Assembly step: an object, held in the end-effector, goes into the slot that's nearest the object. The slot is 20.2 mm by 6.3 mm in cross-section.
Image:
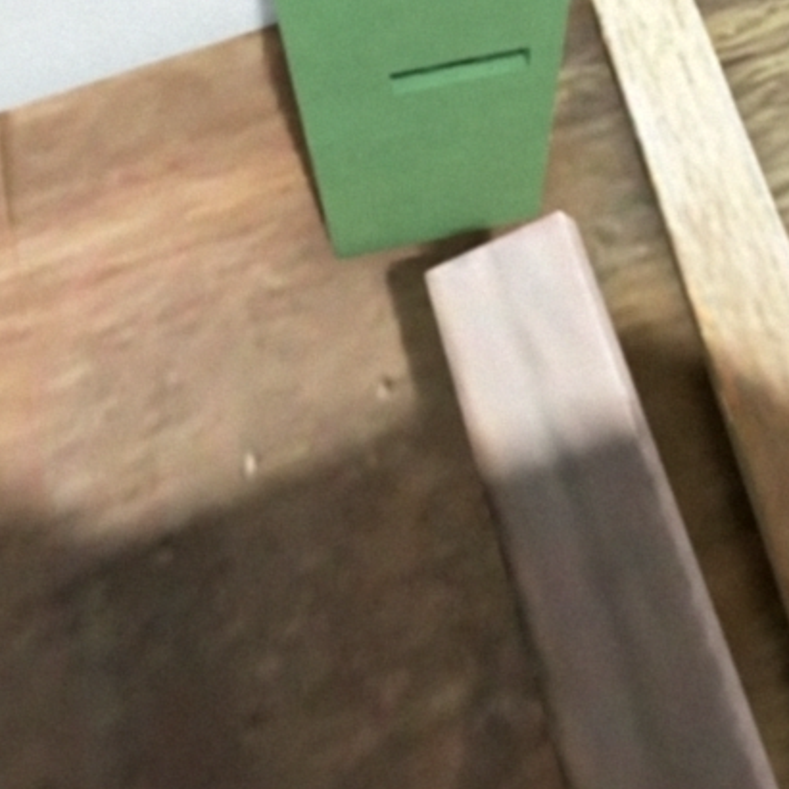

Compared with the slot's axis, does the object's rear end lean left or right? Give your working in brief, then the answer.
Leading end at (498, 244)
50 mm back along its center line: (650, 728)
If it were straight, that would be at (616, 739)
The difference has a component of 35.9 px right
At about 10.09 px/mm, that's 35.9 / 10.09 = 3.6 mm
Its rear end leans asin(3.6 / 50) = 4° that way, so its leading end points left
=> right
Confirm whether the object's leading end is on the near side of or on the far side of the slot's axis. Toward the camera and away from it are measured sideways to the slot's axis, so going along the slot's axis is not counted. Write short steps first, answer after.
Leading end at (498, 244), slot at (460, 70)
Gap along the axis ≈ 26.1 mm
Pushed straight in, it lands at (455, 62)
Its miss has a component of 10.0 px to the near side
Scale that way ≈ 3.31 px/mm
Offset = 10.0 / 3.31 = 3.0 mm
=> near side
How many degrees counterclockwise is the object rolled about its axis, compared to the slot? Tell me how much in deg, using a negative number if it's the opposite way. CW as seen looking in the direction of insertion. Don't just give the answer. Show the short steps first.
Across its leading end, its midline runs from (431, 275) to (566, 213)
Matched to the slot, that would run from (423, 267) to (571, 222)
So it's rolled about 25° counterclockwise
=> 25
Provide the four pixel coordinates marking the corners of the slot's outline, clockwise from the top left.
(389, 74), (530, 46), (528, 67), (391, 95)
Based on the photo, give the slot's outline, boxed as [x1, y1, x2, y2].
[389, 46, 530, 95]
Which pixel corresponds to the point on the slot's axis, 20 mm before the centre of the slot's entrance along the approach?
(493, 205)
